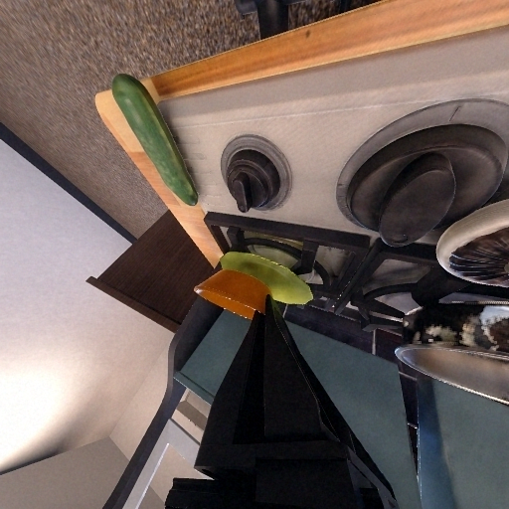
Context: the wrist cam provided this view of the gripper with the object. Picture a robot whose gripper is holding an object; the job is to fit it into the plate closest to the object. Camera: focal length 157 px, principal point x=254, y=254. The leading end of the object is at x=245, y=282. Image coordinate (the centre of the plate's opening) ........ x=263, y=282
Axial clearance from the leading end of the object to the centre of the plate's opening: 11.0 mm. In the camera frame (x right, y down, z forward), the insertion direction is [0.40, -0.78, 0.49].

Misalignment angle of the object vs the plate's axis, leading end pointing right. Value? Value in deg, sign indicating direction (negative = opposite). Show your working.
Leading end at x=245, y=282
20 mm back along its center line: x=237, y=301
If it were straight, that would be at x=236, y=301
The difference has a component of 1.4 px right
At about 1.08 px/mm, that's 1.4 / 1.08 = 1.3 mm
Its rear end leans asin(1.3 / 20) = 4° that way, so its leading end points left
So: -4
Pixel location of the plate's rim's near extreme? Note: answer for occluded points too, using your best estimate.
x=272, y=266
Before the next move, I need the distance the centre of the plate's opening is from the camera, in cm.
16.8 cm
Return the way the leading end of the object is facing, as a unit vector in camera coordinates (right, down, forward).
[0.34, -0.82, 0.45]
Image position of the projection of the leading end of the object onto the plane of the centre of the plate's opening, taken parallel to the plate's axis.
x=250, y=272
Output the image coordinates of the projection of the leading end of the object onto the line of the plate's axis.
x=259, y=291
